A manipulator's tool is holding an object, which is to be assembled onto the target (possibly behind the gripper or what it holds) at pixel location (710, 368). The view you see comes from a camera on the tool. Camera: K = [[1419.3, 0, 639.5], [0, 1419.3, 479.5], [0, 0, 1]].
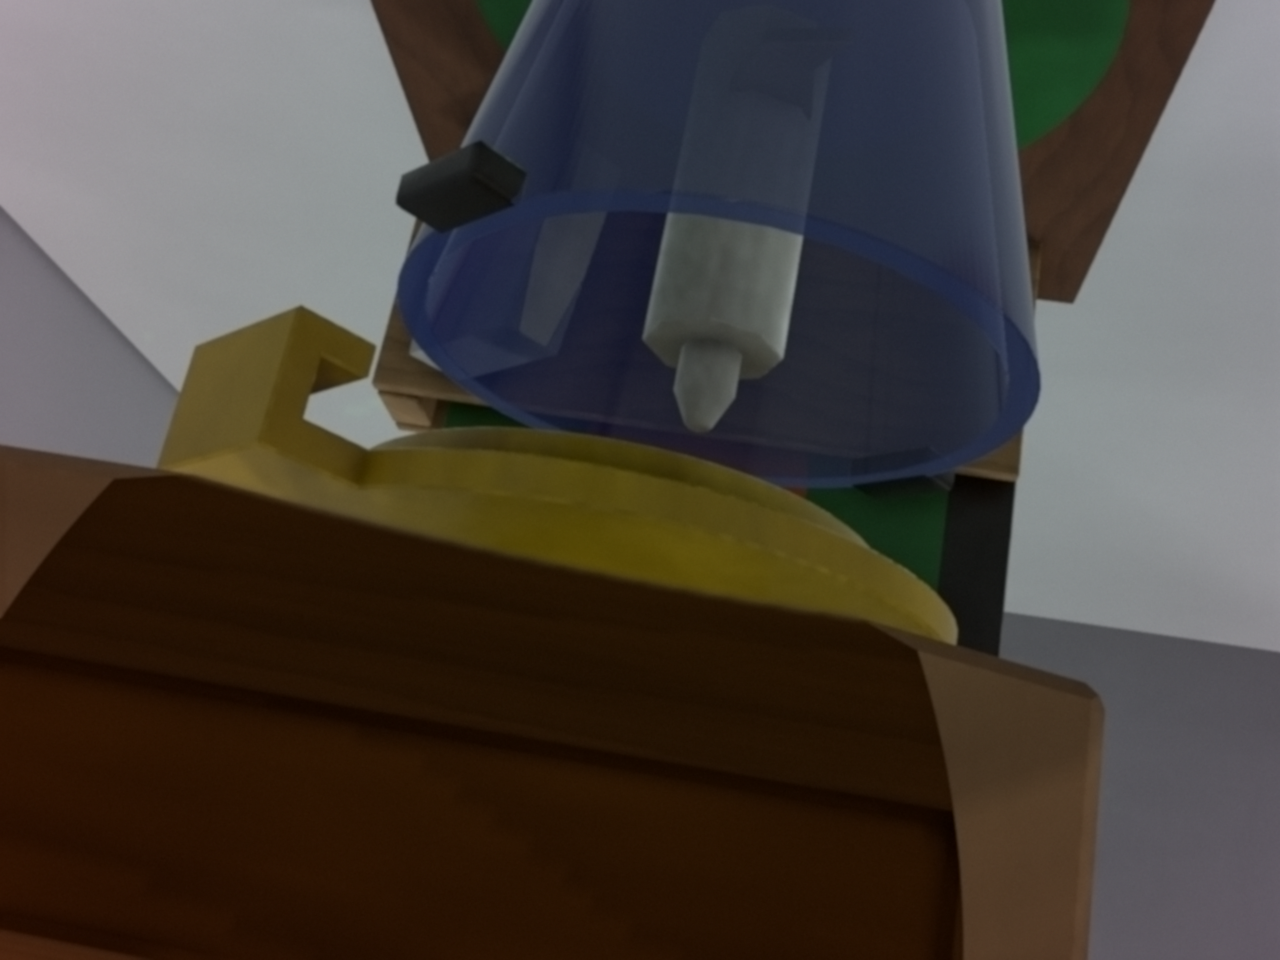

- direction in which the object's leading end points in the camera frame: [0.18, -0.92, 0.34]
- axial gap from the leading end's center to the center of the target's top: 17 mm
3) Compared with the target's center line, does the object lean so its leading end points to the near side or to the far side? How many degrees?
0°
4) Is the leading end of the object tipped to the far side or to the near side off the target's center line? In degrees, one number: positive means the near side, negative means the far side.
0
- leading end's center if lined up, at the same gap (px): (682, 522)
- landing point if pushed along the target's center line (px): (648, 352)
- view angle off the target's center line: 65°
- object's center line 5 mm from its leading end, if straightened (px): (608, 553)
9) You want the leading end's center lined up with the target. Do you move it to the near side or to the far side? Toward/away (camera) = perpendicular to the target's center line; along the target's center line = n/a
far side
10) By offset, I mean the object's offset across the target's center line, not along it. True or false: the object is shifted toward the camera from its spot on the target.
True
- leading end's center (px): (618, 507)
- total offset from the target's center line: 7 mm
